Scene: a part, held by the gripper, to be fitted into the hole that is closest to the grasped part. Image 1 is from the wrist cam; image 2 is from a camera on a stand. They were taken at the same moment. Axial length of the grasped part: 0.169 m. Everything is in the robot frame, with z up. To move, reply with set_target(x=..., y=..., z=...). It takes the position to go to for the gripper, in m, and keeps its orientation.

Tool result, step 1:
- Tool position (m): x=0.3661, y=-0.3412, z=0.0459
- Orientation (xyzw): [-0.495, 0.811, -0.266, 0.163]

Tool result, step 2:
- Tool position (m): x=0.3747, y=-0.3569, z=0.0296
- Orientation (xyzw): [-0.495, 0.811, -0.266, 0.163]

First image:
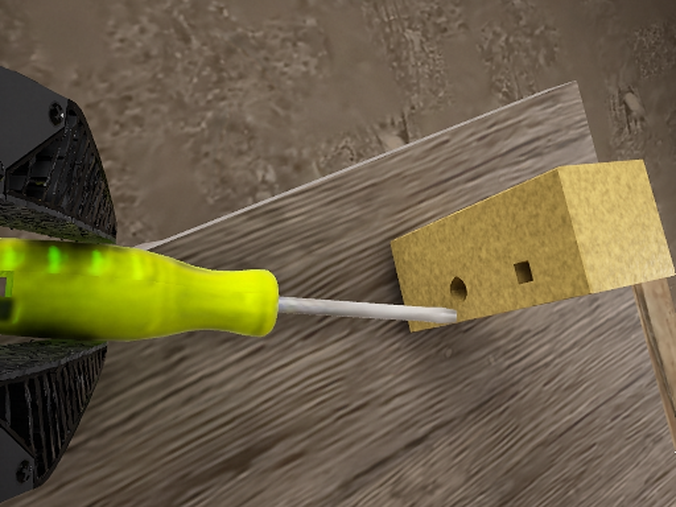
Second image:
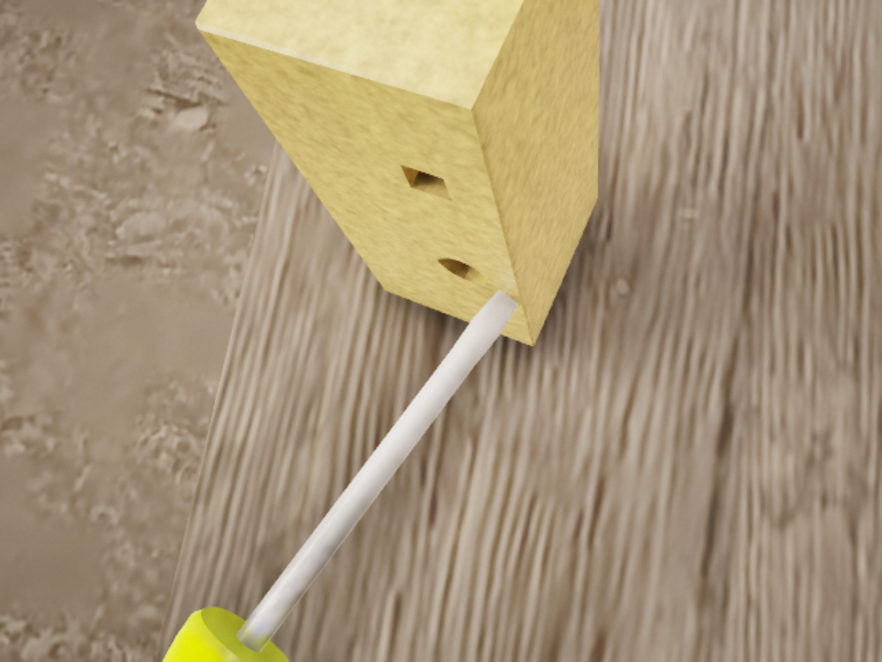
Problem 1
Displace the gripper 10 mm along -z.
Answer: set_target(x=0.3747, y=-0.3569, z=0.0196)
